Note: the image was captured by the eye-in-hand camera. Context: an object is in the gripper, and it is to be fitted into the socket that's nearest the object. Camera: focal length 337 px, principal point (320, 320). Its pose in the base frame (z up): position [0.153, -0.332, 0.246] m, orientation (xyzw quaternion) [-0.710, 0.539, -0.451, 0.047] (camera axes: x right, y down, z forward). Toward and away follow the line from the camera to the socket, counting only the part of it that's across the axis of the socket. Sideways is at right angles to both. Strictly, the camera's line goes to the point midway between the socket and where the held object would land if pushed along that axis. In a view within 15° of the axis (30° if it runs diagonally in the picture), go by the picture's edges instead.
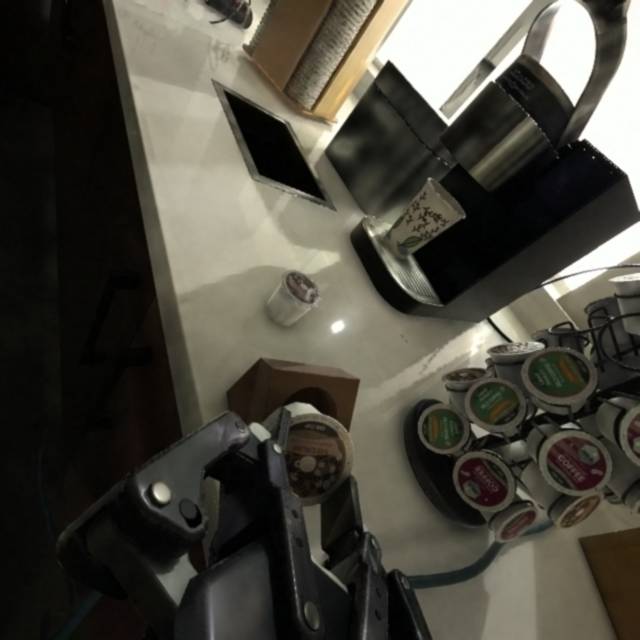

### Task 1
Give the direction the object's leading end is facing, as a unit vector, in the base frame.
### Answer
[0.71, -0.23, -0.67]
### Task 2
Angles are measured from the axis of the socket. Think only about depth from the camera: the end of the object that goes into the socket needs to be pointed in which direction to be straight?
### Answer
Toward the camera
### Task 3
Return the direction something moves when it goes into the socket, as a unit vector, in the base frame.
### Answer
[0.70, -0.01, -0.71]
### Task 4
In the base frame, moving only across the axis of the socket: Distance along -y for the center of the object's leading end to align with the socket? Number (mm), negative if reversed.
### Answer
+7
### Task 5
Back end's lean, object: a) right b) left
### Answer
b
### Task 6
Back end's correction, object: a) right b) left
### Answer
a
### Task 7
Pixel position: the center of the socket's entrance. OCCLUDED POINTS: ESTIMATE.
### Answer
(308, 418)
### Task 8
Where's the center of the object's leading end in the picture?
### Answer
(297, 429)
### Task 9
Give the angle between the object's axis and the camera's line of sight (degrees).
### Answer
22 degrees
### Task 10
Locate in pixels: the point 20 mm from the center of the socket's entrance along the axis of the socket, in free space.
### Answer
(320, 429)
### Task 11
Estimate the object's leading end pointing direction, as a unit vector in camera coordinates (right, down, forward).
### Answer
[-0.20, -0.05, 0.98]
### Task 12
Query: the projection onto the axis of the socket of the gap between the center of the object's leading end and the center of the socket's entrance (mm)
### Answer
5 mm
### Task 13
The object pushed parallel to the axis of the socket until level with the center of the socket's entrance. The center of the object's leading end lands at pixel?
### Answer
(294, 426)
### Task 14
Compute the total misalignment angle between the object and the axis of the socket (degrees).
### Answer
13 degrees
